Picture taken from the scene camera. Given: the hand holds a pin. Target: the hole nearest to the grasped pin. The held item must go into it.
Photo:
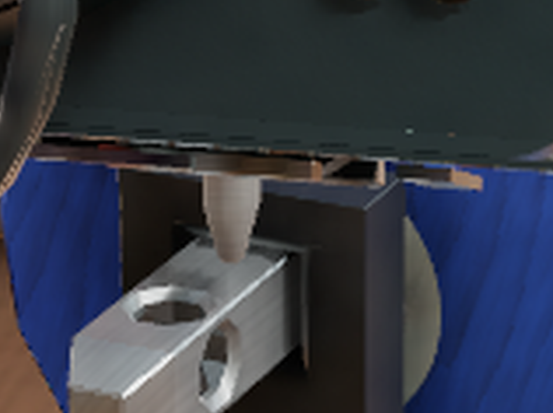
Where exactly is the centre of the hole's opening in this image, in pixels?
(169, 305)
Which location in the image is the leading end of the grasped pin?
(231, 260)
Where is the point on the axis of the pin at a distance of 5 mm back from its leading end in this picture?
(231, 212)
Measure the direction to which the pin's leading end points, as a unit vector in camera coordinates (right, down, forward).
[-0.01, 0.92, 0.39]
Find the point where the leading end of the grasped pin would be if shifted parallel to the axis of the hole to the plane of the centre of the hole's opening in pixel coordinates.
(231, 292)
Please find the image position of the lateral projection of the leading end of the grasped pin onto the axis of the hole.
(168, 273)
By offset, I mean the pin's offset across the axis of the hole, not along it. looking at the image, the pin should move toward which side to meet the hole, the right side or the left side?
the left side
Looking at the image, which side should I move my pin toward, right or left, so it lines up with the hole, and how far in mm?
Left, 6 mm
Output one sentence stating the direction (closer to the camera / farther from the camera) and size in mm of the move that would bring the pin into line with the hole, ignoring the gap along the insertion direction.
Move it 3 mm closer to the camera.
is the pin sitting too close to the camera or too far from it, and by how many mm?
too far from the camera, 3 mm
